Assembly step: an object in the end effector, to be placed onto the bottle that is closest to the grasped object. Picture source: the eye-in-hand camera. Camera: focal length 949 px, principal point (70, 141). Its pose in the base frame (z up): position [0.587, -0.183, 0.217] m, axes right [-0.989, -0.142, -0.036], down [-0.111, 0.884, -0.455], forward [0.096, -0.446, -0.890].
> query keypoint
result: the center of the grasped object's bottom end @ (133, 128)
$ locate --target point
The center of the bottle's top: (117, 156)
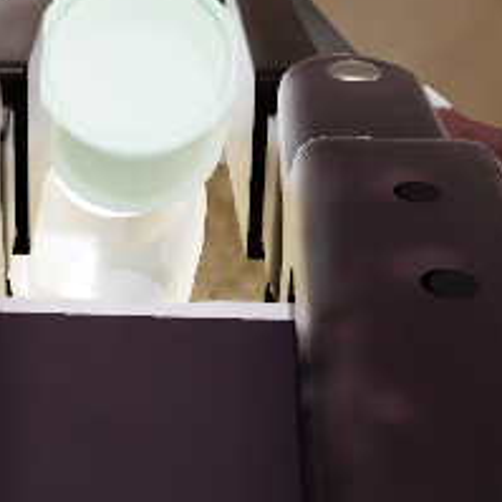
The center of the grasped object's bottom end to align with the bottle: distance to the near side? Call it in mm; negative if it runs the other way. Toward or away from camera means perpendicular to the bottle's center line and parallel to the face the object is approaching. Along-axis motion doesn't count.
+0.2

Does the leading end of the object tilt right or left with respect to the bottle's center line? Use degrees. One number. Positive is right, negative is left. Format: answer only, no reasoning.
0

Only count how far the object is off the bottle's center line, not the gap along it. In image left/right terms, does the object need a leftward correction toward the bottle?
Yes

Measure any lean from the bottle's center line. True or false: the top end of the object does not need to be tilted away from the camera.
False

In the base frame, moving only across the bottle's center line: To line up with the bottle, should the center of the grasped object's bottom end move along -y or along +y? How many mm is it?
+y, 0.4 mm

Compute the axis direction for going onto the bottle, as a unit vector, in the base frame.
[0.00, 0.00, -1.00]

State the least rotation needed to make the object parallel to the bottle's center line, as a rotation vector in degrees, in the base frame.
[4, 0, 0]

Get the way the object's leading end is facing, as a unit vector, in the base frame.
[0.00, -0.06, -1.00]

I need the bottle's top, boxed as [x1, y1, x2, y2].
[50, 97, 185, 218]

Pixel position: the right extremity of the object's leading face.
(224, 131)

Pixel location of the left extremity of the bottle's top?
(50, 153)

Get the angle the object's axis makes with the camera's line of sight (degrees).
24°

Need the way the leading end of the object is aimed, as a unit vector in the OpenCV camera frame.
[0.04, 0.40, 0.92]

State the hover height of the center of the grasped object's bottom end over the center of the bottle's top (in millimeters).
8.0 mm

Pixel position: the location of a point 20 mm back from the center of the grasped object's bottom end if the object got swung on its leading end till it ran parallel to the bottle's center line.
(137, 48)

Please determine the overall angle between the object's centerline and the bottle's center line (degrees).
4°
